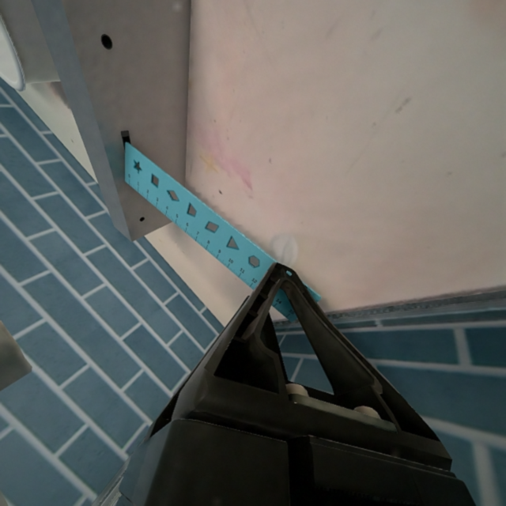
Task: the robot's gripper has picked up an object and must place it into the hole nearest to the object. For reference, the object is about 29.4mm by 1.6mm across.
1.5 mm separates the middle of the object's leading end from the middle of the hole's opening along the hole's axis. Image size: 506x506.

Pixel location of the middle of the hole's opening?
(130, 159)
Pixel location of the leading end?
(126, 162)
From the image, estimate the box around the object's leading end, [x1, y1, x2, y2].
[124, 141, 127, 181]
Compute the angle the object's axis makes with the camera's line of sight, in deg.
41
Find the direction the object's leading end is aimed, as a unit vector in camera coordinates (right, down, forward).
[-0.77, -0.62, 0.15]
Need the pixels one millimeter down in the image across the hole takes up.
1.4
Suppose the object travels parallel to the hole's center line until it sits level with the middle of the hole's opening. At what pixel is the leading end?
(124, 161)
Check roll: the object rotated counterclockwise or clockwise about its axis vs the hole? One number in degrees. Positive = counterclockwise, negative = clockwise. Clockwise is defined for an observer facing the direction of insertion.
-12
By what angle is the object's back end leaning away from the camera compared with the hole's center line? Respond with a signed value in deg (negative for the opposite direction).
+1
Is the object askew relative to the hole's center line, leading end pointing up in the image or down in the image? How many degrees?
1 deg up
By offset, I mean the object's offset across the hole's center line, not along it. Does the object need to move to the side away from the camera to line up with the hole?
Yes
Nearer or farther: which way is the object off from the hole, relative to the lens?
Nearer
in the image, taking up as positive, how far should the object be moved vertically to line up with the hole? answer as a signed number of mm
+4 mm
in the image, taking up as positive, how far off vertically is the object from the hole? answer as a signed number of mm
-4 mm
